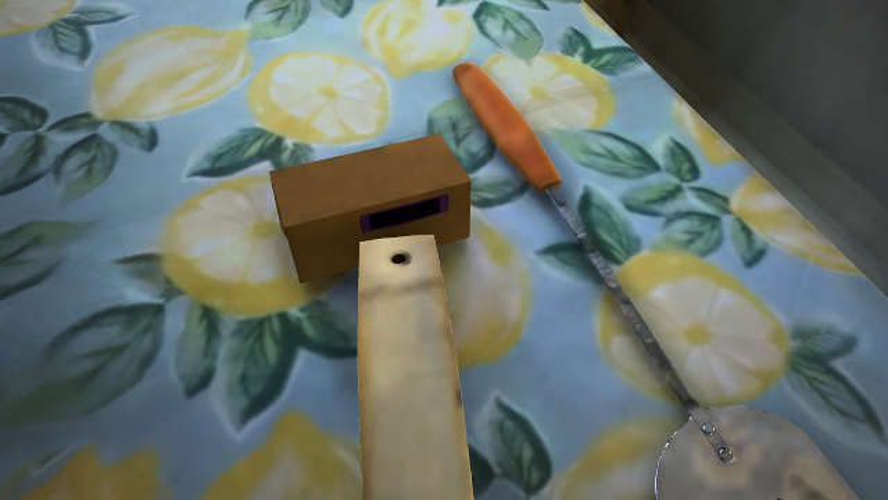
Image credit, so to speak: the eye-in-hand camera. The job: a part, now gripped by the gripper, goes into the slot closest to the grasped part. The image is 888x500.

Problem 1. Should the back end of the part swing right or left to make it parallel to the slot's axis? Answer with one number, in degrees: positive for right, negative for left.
11
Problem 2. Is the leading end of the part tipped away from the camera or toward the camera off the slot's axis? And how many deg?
10° away
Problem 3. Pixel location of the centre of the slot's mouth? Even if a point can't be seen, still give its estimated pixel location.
[405, 214]
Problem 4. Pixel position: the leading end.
[395, 242]
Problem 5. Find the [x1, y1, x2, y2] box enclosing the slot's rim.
[368, 198, 440, 228]
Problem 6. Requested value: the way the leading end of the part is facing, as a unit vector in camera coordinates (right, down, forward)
[-0.12, -0.60, 0.79]
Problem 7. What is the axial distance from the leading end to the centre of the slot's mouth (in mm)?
13.0
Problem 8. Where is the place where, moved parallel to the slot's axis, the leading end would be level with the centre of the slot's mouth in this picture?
[385, 220]
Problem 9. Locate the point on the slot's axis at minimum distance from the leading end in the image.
[416, 236]
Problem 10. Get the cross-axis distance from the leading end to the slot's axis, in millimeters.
7.8
